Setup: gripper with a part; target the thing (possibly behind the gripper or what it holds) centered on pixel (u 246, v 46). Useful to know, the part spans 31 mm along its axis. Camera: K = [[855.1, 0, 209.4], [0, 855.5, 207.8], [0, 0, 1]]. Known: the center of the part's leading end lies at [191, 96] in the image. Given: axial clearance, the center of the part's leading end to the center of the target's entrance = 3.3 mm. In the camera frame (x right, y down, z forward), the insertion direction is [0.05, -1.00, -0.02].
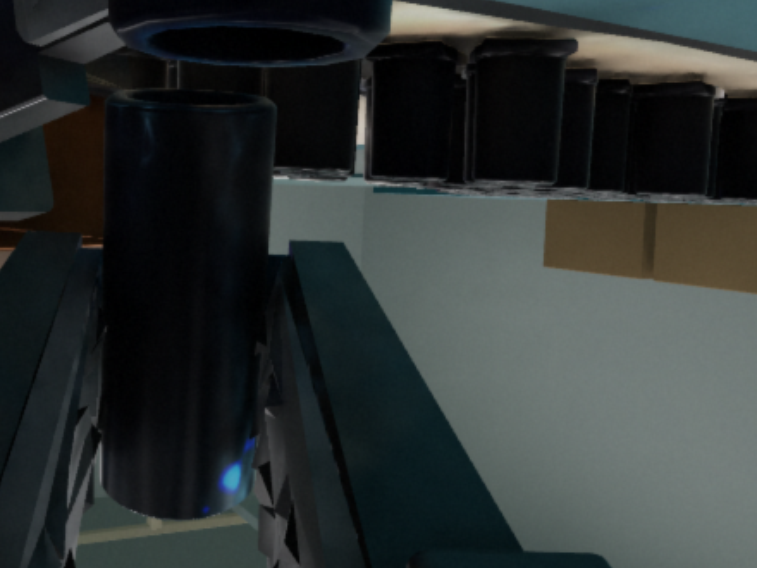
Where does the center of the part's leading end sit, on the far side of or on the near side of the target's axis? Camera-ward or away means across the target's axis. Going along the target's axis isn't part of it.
far side
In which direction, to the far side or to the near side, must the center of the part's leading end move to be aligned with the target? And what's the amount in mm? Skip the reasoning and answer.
3.0 mm to the near side
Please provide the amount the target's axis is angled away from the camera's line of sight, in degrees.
80
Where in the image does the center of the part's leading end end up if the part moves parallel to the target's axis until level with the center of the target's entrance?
[193, 51]
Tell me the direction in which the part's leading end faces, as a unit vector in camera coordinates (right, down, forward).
[0.04, -0.97, -0.23]
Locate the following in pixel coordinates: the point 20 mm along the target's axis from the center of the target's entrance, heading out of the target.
[233, 334]
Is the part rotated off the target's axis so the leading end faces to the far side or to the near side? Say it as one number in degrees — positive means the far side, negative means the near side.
-12
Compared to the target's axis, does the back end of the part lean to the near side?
no
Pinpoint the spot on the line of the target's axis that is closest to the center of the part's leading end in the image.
[244, 94]
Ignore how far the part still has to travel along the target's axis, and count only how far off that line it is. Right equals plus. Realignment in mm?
3.7 mm
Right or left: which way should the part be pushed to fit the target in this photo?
It should be pushed to the right.
